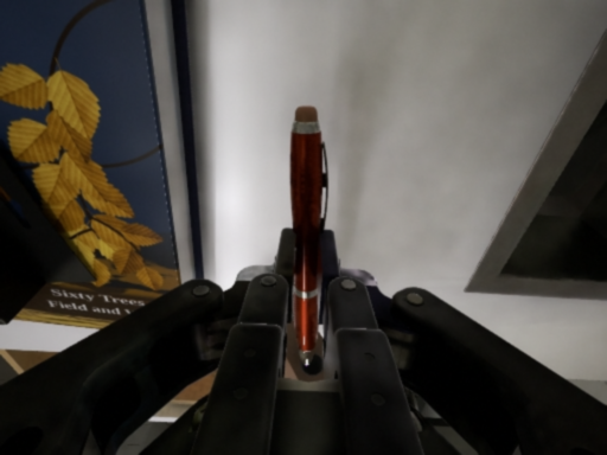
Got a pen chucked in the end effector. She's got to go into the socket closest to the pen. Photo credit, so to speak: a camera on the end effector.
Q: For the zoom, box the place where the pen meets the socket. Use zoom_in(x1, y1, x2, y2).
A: zoom_in(250, 290, 370, 410)
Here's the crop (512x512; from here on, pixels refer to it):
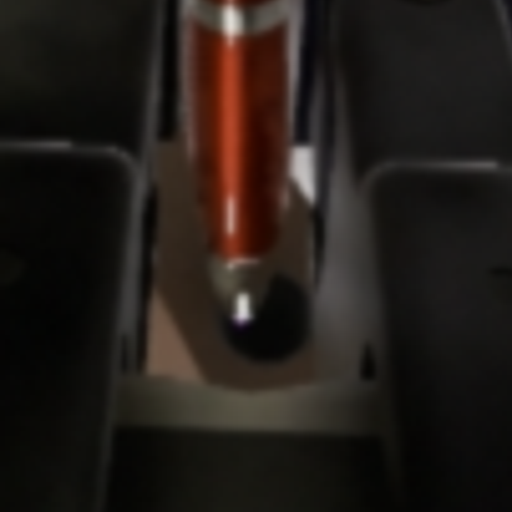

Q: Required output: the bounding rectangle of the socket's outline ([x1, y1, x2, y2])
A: [219, 272, 312, 361]

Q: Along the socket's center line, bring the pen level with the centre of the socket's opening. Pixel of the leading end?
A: (241, 329)

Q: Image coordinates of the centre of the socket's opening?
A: (266, 315)

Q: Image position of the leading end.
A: (241, 309)

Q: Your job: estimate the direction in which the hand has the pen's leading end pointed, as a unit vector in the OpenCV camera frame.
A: [0.01, 0.87, 0.49]

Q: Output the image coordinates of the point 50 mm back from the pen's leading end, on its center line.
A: (237, 20)

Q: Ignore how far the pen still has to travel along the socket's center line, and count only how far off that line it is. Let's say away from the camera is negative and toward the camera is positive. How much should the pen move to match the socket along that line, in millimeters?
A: -2.1 mm

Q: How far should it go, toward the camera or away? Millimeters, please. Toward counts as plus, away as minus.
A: -2.1 mm

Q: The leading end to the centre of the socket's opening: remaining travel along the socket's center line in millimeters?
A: 5.0 mm

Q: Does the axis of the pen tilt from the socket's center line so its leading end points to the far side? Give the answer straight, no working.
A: no

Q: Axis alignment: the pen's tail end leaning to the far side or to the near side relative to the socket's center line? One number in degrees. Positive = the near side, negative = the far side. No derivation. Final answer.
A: -7

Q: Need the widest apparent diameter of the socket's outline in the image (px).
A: 94 px

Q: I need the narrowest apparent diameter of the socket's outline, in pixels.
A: 88 px
